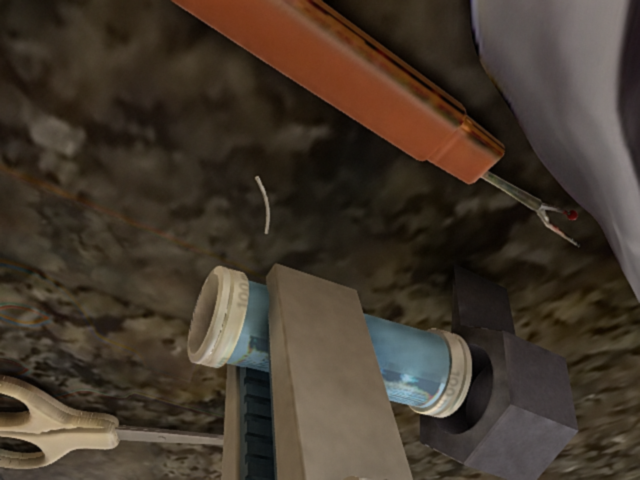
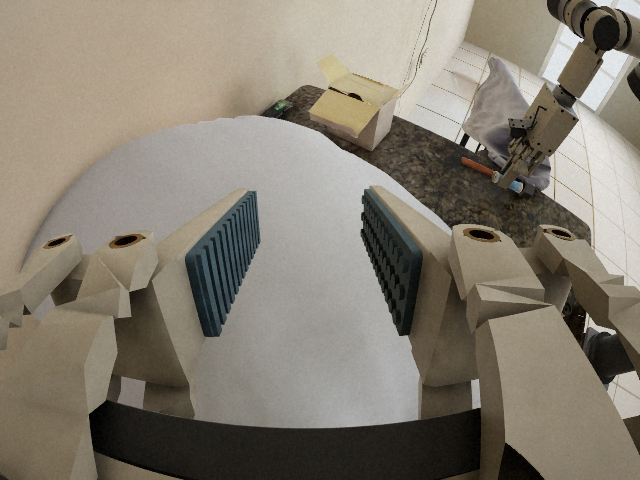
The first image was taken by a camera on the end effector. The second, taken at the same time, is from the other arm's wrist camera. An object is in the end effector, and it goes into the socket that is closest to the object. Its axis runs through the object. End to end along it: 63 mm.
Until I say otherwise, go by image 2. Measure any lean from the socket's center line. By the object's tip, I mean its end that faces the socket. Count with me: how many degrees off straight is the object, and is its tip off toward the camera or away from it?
6 degrees, away from the camera.
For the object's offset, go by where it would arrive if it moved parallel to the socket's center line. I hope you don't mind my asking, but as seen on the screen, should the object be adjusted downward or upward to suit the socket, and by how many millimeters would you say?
Upward, 3.3 mm
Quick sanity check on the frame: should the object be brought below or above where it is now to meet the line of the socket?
Above
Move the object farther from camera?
No
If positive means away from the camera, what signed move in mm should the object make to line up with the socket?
-1.4 mm
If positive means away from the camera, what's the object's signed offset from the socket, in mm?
+1.4 mm
